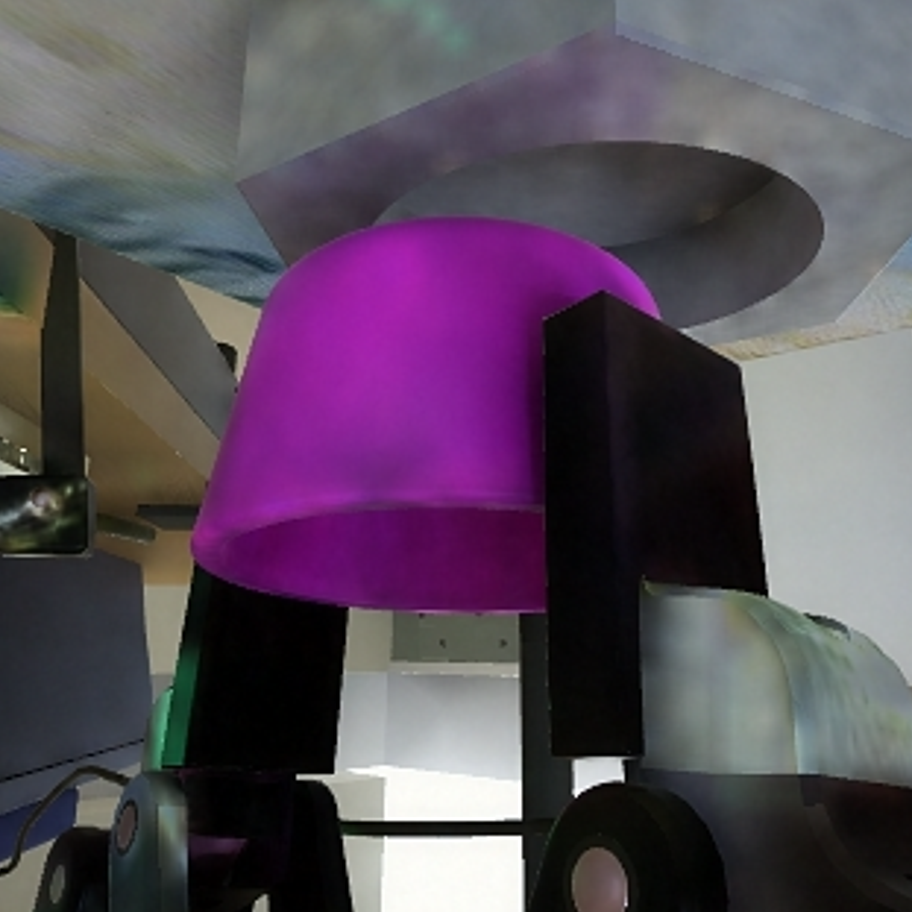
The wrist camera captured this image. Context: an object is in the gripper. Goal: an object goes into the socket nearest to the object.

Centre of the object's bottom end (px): (460, 310)
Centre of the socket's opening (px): (584, 266)
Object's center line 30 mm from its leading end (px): (457, 537)
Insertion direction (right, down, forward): [0.01, -0.96, 0.29]
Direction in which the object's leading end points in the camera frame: [0.02, -0.92, 0.39]
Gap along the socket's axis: 7.1 mm
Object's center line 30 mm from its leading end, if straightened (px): (458, 542)
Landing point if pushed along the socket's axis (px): (460, 261)
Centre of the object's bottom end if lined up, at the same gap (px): (586, 315)
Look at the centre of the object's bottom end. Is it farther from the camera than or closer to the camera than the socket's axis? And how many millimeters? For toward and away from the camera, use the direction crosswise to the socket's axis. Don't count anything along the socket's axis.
Closer, 2.7 mm
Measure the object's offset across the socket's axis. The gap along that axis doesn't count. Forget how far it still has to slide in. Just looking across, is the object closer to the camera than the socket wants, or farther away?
closer
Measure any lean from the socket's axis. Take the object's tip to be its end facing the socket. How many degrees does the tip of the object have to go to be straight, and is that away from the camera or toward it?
6°, toward the camera
